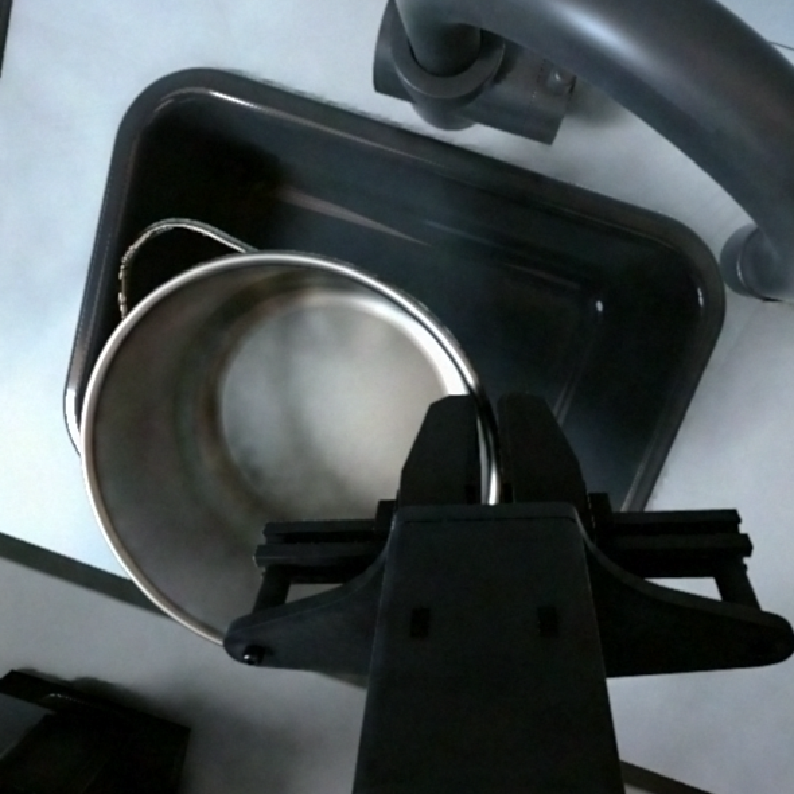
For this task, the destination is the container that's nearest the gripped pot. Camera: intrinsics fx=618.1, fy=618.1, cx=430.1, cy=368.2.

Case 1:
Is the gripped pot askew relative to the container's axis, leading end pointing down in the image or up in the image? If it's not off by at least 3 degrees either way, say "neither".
neither
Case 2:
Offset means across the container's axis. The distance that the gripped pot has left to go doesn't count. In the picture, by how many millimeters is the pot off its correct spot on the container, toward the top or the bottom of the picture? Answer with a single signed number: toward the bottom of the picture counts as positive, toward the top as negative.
+13.7 mm
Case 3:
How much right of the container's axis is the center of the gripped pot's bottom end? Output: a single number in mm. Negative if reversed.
-8.1
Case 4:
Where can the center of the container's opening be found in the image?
[369, 369]
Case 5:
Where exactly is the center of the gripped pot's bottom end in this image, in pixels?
[333, 420]
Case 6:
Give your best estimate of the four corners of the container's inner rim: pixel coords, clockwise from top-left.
[148, 71], [730, 263], [570, 639], [66, 458]
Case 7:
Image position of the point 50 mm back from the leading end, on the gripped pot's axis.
[286, 469]
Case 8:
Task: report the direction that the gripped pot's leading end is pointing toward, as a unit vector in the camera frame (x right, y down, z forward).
[0.11, -0.19, 0.97]
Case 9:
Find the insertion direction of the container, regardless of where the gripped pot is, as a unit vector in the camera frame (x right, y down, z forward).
[0.10, -0.18, 0.98]
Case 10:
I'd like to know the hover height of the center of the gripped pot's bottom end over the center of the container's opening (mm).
26.5 mm
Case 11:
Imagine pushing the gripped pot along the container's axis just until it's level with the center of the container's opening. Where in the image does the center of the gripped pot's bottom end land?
[350, 402]
